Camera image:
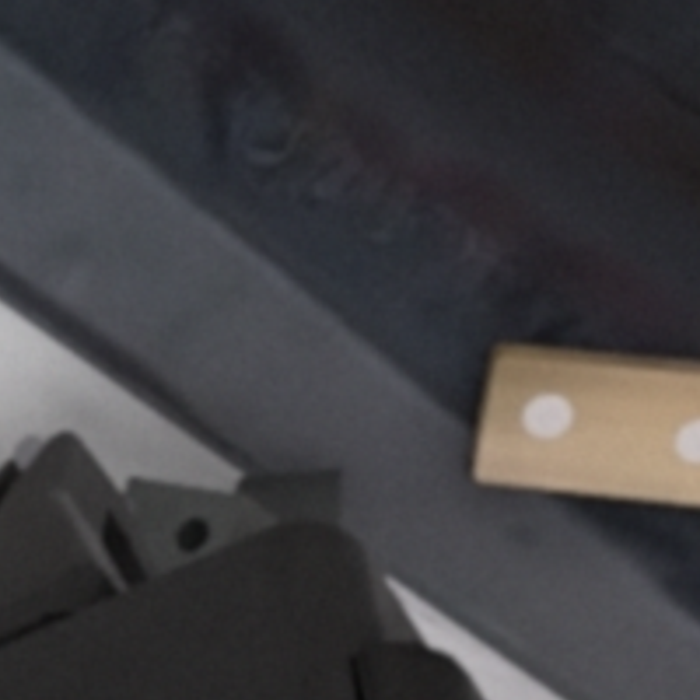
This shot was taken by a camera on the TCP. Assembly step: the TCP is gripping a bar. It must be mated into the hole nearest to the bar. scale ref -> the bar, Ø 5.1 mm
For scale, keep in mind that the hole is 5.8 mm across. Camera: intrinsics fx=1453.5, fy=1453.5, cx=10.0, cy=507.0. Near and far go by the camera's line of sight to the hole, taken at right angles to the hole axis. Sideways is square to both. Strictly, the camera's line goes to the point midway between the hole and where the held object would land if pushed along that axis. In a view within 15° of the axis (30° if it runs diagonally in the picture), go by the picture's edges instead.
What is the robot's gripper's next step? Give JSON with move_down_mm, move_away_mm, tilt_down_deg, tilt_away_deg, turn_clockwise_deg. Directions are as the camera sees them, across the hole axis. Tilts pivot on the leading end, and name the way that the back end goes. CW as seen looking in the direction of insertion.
{"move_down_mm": -3.5, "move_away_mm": -5.5, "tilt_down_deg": 0, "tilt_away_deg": 7, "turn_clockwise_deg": 0}
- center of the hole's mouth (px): (192, 535)
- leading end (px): (119, 513)
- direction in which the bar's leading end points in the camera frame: [0.51, 0.31, 0.80]
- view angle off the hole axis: 37.7°
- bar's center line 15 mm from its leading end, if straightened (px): (61, 474)
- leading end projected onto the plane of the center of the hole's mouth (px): (155, 538)
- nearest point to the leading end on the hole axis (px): (156, 509)
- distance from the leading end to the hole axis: 6.5 mm
